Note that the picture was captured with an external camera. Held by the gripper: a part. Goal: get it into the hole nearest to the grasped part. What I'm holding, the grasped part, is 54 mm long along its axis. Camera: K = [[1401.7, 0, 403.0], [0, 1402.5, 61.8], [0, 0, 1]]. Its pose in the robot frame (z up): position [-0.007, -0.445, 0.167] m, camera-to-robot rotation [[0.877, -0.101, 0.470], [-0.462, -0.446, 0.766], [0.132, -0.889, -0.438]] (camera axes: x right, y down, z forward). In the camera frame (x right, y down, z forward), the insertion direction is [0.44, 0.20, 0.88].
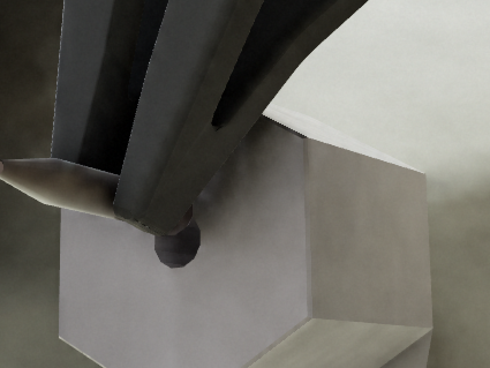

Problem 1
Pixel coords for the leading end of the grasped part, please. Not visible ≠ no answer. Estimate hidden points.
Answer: [173, 211]
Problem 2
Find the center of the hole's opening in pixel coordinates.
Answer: [177, 240]
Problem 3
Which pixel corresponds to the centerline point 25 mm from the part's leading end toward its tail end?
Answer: [104, 193]
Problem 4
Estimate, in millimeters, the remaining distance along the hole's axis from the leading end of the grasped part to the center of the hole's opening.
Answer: 3.3 mm
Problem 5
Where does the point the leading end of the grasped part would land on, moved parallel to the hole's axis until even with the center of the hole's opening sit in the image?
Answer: [186, 213]
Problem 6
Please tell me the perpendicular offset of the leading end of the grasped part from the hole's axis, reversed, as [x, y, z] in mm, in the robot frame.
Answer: [-1.6, -1.2, -3.4]
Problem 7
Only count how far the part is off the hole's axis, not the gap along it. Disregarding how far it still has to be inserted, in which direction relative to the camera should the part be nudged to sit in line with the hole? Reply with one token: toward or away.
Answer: away
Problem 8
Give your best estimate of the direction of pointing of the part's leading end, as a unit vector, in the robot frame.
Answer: [0.59, 0.58, -0.57]
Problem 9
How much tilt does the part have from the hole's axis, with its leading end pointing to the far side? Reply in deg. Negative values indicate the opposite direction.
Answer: 16
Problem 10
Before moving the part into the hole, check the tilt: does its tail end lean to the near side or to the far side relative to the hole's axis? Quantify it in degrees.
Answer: 16° to the near side
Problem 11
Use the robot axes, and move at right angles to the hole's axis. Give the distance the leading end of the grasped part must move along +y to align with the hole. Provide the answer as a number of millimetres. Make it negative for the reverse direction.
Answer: -1.2
